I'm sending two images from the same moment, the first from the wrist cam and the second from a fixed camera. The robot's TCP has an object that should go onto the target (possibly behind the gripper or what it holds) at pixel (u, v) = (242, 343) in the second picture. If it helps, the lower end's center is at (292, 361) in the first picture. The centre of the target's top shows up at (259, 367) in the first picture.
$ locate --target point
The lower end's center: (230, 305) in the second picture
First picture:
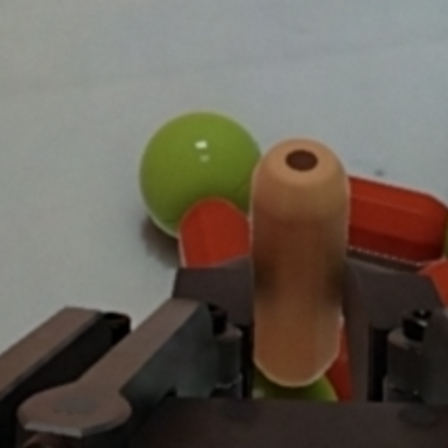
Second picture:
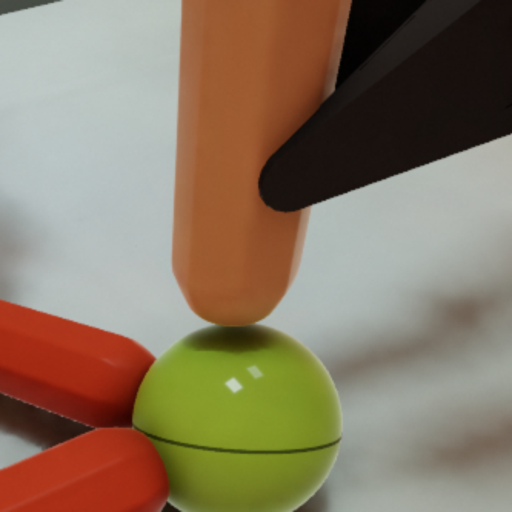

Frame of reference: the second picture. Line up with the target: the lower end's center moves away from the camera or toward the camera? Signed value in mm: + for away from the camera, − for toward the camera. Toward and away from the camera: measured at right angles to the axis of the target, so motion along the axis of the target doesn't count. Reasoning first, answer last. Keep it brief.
The second picture: lower end at (230, 305), target at (242, 343)
The first picture: lower end at (292, 361), target at (259, 367)
Let g be the gap along the axis, d the offset away from the second picture's camera, and s the offset to the right in the second picture
s ≈ -2.4 mm
In the second picture it looks 5.7 mm out along the axis: 0.8 g + 0.6 d + 0.01 s = 5.7
In the first picture it looks 6.4 mm across the axis (right is positive): 0.88 d - 0.47 s = 6.4
Solving: g = 2.7 mm, d = 6.0 mm
Answer: -6.0

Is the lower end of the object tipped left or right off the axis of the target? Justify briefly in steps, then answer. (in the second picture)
Lower end at (230, 305)
30 mm back along its center line: (254, 95)
If it were straight, that would be at (247, 98)
The difference has a component of 7.6 px right
At about 8.32 px/mm, that's 7.6 / 8.32 = 0.9 mm
Its top leans asin(0.9 / 30) = 2° that way, so its lower end points left
Answer: Left

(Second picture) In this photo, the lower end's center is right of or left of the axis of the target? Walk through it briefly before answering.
Lower end at (230, 305), target at (242, 343)
Gap along the axis ≈ 2.7 mm
Pushed straight on, it lands at (229, 319)
Its miss has a component of 15.6 px left
Scale that way ≈ 6.58 px/mm
Offset = 15.6 / 6.58 = 2.4 mm
Answer: Left
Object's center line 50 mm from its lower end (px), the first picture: (301, 162)
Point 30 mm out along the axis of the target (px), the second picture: (263, 139)
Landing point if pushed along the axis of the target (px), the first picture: (291, 371)

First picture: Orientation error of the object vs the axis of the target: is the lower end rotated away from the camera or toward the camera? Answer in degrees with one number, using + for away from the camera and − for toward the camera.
2
